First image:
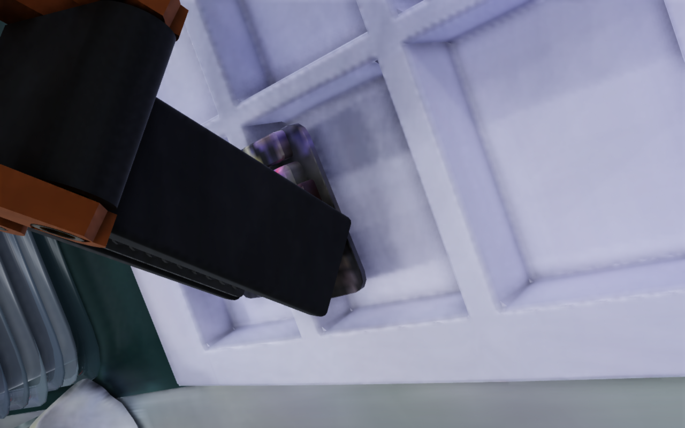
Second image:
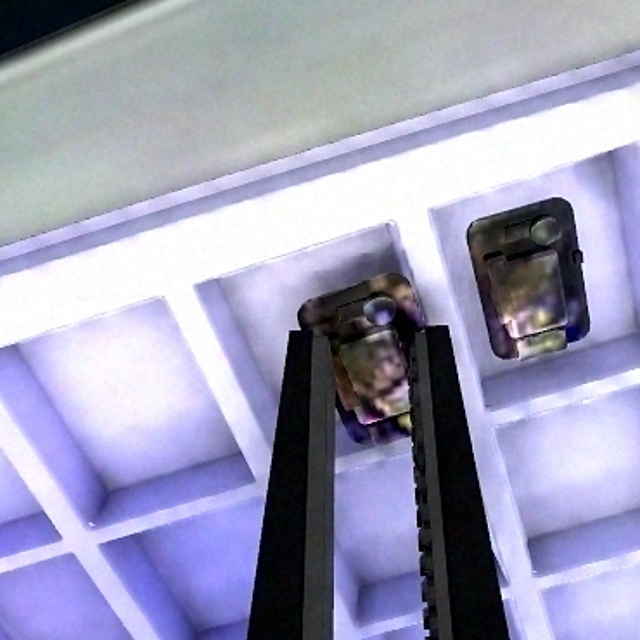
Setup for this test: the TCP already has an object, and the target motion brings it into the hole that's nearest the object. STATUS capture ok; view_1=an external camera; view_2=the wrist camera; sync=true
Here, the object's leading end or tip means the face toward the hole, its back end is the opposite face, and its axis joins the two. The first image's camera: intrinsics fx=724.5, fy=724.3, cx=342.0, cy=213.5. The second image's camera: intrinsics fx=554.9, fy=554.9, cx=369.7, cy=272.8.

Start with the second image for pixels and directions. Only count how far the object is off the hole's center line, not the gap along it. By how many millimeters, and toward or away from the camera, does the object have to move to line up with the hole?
0.7 mm away from the camera.
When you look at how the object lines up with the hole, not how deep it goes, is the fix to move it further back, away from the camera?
Yes
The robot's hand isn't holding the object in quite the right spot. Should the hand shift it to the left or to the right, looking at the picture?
It should shift it to the left.
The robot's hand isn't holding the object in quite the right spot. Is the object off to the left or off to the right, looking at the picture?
It's off to the right.
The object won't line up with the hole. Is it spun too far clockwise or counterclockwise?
It's spun 1.7° too far counterclockwise.
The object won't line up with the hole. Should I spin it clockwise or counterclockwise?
Spin it 1.7° clockwise.
